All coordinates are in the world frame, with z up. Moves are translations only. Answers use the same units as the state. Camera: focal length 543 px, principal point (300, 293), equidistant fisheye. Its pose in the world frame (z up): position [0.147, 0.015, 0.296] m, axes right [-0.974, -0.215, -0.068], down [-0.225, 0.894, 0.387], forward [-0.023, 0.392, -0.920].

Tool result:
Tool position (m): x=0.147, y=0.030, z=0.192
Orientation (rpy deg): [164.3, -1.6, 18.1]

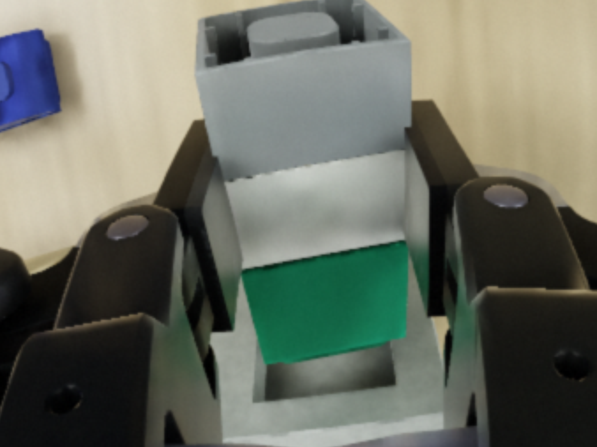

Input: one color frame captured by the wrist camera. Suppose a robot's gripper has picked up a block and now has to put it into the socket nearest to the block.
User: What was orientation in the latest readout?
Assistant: [164.3, -1.6, 18.1]
